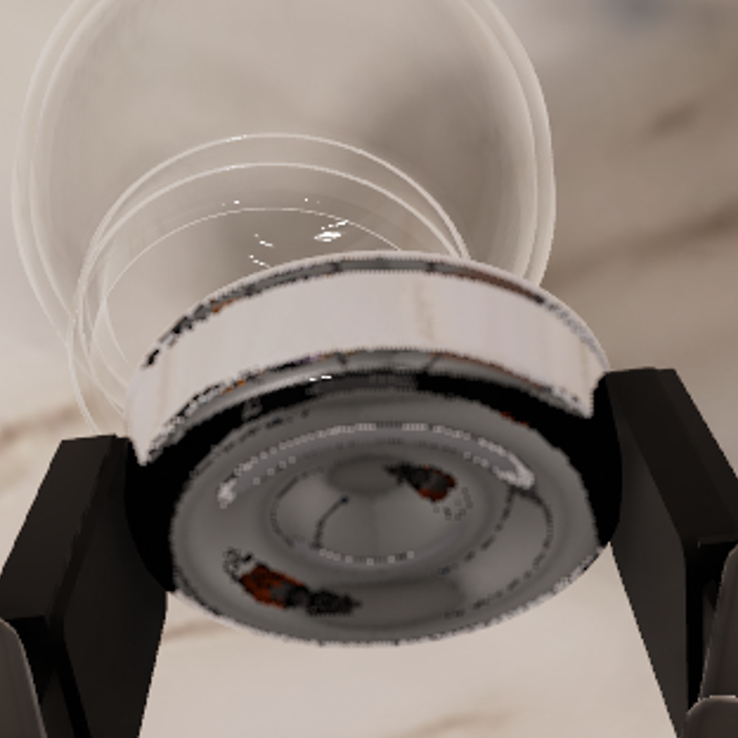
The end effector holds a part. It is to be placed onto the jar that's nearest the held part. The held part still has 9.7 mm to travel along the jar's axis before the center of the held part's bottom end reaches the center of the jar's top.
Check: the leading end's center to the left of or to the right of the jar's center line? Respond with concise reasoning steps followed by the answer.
Leading end at (368, 424), jar at (275, 380)
Gap along the axis ≈ 9.7 mm
Pushed straight on, it lands at (366, 374)
Its miss has a component of 90.8 px right
Scale that way ≈ 8.7 px/mm
Offset = 90.8 / 8.7 = 10.4 mm
So: right
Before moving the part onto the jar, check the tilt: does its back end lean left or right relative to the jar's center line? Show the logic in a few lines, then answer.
Leading end at (368, 424)
10 mm back along its center line: (374, 499)
If it were straight, that would be at (371, 482)
The difference has a component of 3.5 px right
At about 9.67 px/mm, that's 3.5 / 9.67 = 0.4 mm
Its back end leans asin(0.4 / 10) = 2° that way, so its leading end points left
So: right
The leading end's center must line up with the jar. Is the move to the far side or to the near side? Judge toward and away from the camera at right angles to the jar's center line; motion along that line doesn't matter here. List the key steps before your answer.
Leading end at (368, 424), jar at (275, 380)
Gap along the axis ≈ 9.7 mm
Pushed straight on, it lands at (366, 374)
Its miss has a component of 6.6 px to the near side
Scale that way ≈ 7.2 px/mm
Offset = 6.6 / 7.2 = 0.9 mm
So: far side
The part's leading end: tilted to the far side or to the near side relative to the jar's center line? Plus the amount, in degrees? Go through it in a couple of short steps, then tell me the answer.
If it were straight, the part would be seen about 36° from end-on
It's seen about 51° from end-on
Its back end leans 51 - 36 = 15° to the far side, so its leading end points to the near side
So: near side, 15°
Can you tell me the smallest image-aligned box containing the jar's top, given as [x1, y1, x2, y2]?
[71, 195, 479, 533]
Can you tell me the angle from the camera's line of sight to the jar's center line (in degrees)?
34°
